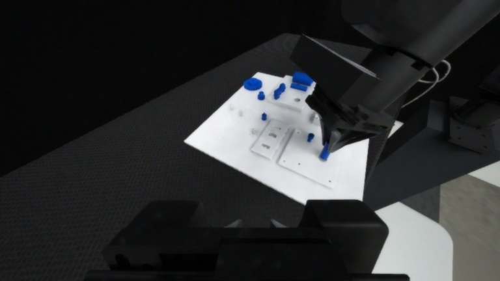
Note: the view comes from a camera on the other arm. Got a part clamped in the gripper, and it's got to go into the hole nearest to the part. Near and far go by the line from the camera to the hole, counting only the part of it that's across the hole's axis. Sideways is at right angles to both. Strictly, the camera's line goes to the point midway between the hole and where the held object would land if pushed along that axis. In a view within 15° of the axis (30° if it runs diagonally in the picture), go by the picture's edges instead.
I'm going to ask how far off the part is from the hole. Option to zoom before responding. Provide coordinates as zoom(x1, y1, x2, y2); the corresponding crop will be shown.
zoom(280, 110, 380, 210)
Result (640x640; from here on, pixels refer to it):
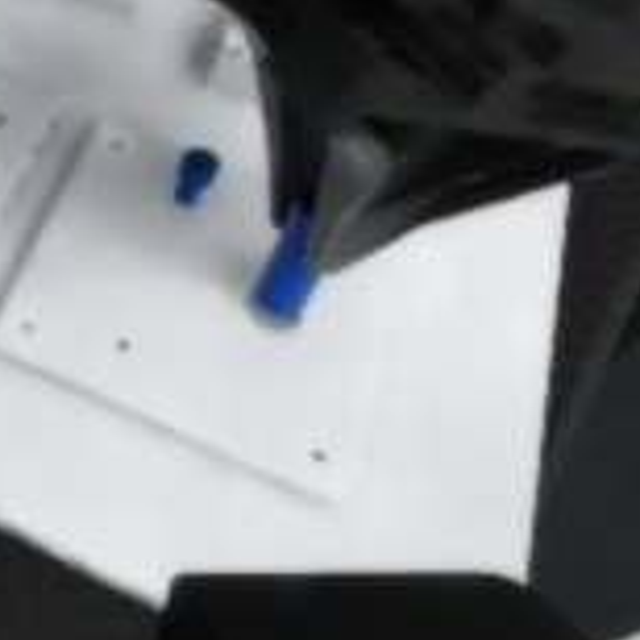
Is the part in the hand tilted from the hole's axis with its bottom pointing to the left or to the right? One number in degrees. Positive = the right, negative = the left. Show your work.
Bottom at [279, 297]
20 mm back along its center line: [297, 262]
If it were straight, that would be at [302, 261]
The difference has a component of 3.3 px to the left
At about 3.66 px/mm, that's 3.3 / 3.66 = 0.9 mm
Its rear end leans asin(0.9 / 20) = 3° that way, so its bottom points to the right
Answer: 3
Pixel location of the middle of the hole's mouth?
[273, 307]
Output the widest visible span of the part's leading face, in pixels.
55
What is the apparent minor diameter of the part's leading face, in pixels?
40
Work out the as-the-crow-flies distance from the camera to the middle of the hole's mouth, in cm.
34.1 cm
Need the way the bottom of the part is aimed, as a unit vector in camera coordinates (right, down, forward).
[0.12, 0.61, 0.78]
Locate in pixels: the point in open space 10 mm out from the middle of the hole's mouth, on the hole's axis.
[284, 290]
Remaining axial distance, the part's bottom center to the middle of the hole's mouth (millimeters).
5.0 mm
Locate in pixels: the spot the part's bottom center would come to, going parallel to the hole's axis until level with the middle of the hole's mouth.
[274, 305]
